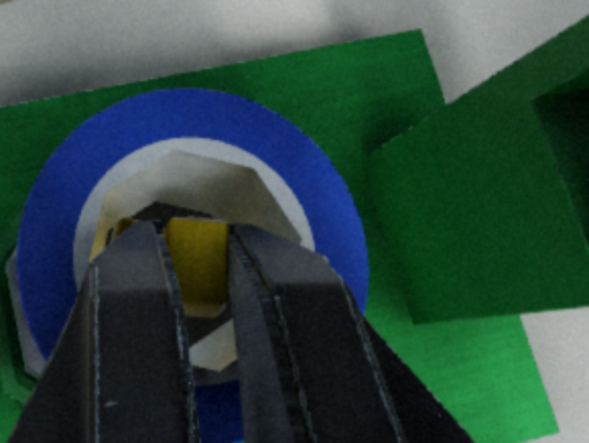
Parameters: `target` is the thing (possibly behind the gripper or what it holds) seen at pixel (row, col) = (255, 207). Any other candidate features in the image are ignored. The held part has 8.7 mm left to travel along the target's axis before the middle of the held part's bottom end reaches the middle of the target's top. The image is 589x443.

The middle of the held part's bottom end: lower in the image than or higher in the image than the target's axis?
Lower
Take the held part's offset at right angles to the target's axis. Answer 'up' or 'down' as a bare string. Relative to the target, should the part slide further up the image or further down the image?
up
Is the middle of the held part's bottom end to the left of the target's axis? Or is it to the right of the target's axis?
Left
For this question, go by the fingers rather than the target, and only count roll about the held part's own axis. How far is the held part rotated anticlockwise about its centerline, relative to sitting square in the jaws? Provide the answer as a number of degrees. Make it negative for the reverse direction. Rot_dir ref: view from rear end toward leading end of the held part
-6
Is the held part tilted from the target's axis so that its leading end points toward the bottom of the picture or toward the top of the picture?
Down
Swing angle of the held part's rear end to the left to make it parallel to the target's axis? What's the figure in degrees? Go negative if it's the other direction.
-6
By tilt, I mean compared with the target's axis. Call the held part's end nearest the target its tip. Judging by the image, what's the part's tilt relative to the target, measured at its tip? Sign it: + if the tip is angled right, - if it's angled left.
6°
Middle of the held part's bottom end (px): (192, 275)
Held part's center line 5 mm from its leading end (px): (195, 265)
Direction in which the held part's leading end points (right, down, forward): [0.02, 0.43, 0.90]
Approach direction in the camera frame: [-0.09, 0.29, 0.95]
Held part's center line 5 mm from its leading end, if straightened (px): (199, 271)
